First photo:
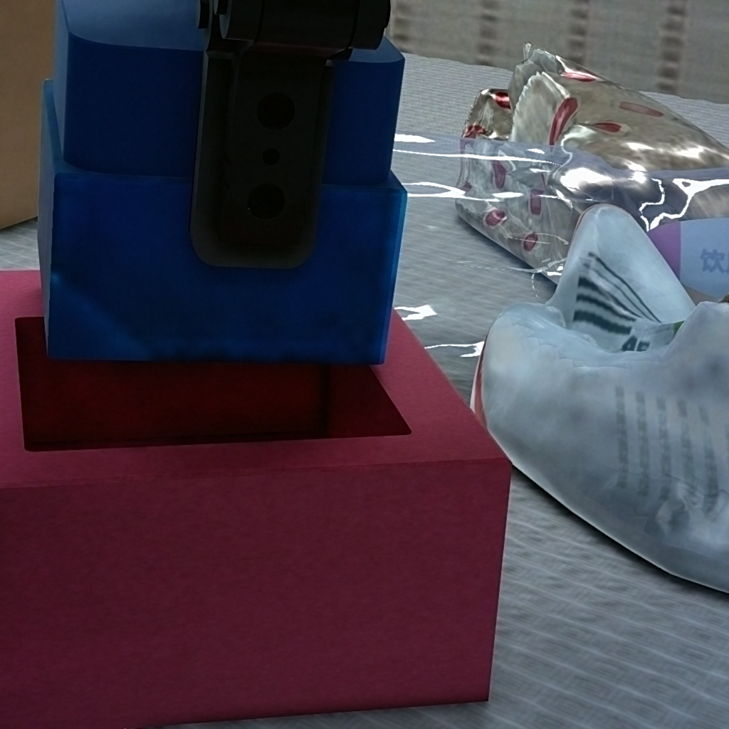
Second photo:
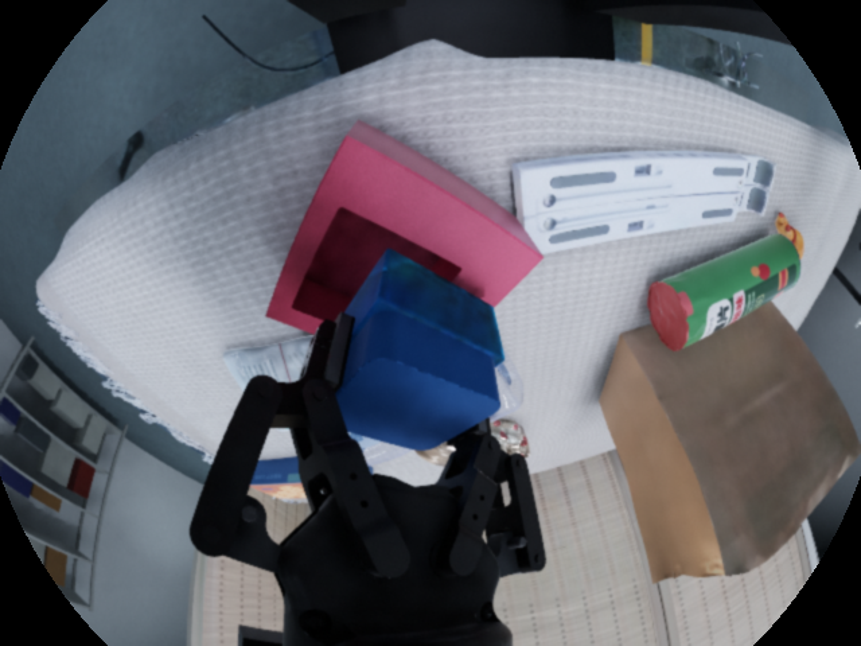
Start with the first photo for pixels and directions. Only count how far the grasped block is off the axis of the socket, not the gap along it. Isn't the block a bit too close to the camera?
No
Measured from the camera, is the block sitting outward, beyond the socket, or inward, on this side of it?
Outward
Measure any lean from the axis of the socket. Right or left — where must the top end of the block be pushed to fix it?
It must be pushed to the left.
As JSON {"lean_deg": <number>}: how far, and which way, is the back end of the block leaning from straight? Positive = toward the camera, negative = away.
{"lean_deg": 4}
